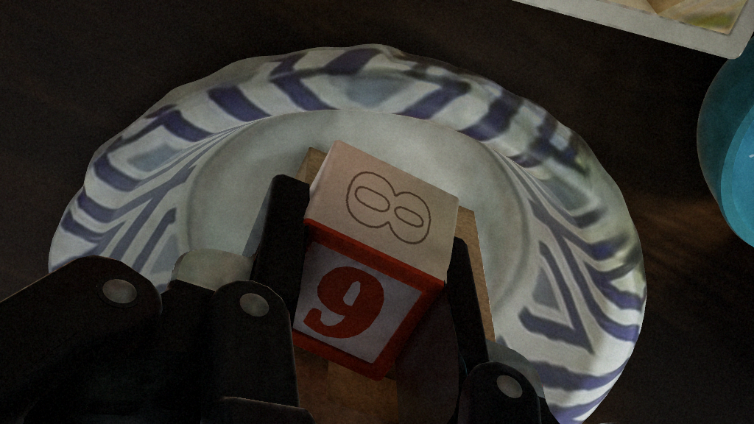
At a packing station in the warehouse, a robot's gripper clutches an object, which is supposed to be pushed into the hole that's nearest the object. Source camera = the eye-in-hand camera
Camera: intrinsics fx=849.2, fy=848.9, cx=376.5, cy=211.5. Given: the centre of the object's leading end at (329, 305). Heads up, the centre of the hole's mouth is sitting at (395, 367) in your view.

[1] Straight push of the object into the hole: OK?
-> No. Tilt the object's tail end 4.6° away from the camera, pivoting on its leading end. Turn it 7.5° counterclockwise, as seen from its tail end. Shift the object 18.4 mm right and 0.9 mm toward the camera. Then guide it straight in.
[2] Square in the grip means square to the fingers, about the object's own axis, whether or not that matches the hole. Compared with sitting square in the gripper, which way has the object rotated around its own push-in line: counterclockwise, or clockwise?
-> It has rotated clockwise, by 8.2 degrees.
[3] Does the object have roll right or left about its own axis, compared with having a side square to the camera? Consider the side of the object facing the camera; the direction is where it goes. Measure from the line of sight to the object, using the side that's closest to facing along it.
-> Right
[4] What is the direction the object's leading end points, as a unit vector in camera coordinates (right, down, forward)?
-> [-0.42, 0.70, 0.58]
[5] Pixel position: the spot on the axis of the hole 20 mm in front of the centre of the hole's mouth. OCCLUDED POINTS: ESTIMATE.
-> (439, 300)
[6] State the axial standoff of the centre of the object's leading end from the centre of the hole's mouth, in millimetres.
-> 4.1 mm
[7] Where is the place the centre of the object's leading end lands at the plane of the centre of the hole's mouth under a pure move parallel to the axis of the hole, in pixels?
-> (322, 318)
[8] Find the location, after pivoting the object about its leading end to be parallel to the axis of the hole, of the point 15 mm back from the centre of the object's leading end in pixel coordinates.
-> (359, 253)
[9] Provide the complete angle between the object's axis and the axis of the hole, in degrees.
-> 4.9°
